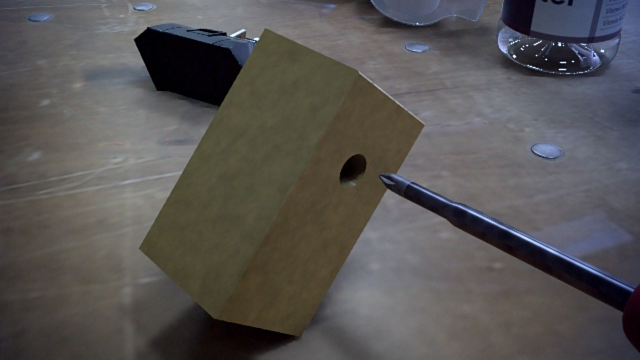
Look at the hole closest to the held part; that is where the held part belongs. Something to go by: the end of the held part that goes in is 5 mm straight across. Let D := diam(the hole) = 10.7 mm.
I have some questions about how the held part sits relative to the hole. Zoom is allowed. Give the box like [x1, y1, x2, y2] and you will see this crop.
[300, 80, 490, 270]
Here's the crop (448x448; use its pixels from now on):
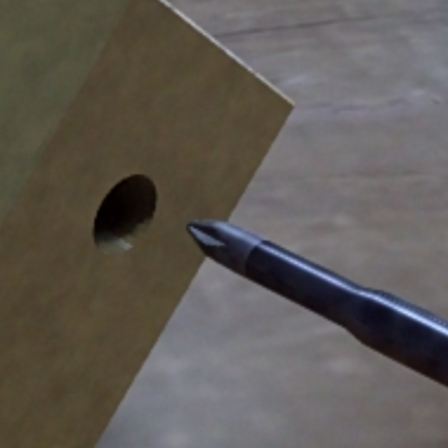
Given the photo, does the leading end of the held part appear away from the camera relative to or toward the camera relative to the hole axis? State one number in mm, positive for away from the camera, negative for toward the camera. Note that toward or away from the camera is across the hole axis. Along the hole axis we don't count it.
+0.5
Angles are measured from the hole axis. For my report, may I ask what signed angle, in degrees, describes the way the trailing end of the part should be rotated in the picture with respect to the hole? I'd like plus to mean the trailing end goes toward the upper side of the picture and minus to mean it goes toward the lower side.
-3°
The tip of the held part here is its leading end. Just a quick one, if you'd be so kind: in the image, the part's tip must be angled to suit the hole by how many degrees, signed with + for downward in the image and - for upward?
-3°
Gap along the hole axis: 8.8 mm
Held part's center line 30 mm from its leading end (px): (392, 326)
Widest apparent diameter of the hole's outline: 89 px
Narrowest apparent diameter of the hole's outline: 53 px
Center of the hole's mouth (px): (125, 214)
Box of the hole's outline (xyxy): [92, 174, 157, 255]
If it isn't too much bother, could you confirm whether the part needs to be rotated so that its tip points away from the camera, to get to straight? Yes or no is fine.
No
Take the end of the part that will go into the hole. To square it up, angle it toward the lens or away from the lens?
Toward the lens
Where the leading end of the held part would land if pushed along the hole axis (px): (138, 196)
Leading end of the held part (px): (190, 226)
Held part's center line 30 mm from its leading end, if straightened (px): (391, 341)
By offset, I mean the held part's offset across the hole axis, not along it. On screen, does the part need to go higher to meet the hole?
No
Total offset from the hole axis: 2.8 mm
